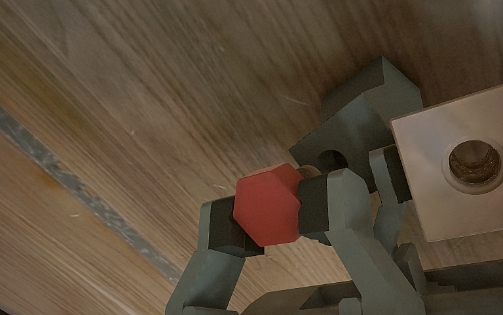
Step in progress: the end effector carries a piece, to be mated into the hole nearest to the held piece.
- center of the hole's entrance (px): [331, 165]
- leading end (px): [309, 180]
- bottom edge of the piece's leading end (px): [309, 196]
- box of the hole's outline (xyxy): [316, 149, 348, 181]
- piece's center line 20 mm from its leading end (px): [285, 197]
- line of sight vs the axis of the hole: 25°
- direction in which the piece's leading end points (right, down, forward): [0.52, -0.23, 0.82]
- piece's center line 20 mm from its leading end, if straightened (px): [286, 197]
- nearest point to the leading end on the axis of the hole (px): [318, 176]
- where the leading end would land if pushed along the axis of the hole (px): [323, 170]
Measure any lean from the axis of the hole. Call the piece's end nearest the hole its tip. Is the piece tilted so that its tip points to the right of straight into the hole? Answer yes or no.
yes
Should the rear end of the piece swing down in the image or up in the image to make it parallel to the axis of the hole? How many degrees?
0°
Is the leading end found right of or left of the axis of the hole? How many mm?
3.2 mm left
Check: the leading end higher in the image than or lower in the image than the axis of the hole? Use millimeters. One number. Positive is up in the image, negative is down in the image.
-2.2
